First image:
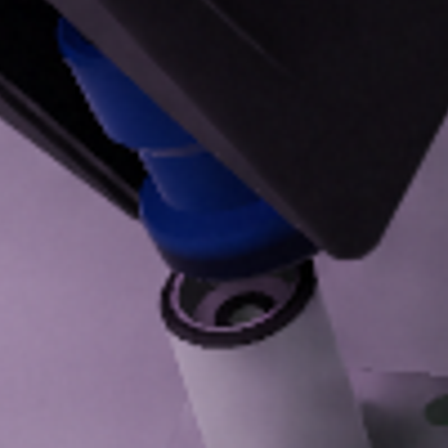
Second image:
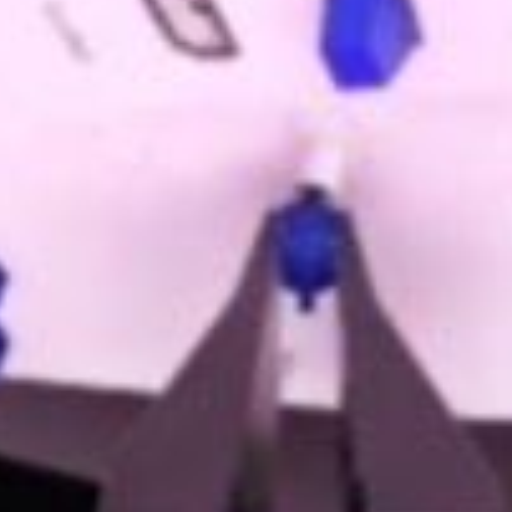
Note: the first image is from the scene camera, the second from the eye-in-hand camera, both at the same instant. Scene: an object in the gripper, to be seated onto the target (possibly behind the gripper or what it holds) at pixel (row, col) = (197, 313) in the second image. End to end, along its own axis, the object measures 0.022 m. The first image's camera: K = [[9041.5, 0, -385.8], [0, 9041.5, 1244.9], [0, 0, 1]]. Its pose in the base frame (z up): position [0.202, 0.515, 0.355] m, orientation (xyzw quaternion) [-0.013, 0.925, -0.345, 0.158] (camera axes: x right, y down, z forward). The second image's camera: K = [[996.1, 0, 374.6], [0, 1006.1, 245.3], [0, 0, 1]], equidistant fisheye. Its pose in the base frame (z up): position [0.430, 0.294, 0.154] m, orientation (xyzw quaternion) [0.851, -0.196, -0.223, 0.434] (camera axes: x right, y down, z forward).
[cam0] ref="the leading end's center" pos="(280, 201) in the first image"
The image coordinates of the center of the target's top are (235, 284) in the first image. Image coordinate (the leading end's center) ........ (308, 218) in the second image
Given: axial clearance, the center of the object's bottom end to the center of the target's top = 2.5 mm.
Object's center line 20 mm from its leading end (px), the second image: (306, 302)
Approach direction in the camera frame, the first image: [0.28, 0.64, 0.71]
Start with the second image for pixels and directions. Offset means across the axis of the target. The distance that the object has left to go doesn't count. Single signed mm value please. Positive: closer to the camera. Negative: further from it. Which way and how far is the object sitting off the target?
-4.1
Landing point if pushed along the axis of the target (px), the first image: (291, 236)
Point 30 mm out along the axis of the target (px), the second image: (275, 324)
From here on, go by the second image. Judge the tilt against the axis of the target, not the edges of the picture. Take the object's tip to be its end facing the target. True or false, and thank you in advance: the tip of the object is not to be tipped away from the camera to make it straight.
True
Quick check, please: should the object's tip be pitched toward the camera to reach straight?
Yes
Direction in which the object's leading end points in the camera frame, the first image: [0.44, 0.70, 0.57]
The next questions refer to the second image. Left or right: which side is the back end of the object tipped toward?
Right
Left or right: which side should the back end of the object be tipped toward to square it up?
Left
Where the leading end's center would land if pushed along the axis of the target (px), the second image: (311, 208)
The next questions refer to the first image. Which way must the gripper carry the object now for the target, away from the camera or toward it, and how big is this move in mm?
Toward the camera, 2.2 mm.
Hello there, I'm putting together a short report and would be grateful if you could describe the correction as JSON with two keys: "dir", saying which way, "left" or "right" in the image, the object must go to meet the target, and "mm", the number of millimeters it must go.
{"dir": "left", "mm": 3.5}
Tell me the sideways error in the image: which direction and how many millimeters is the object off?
Right, 3.5 mm
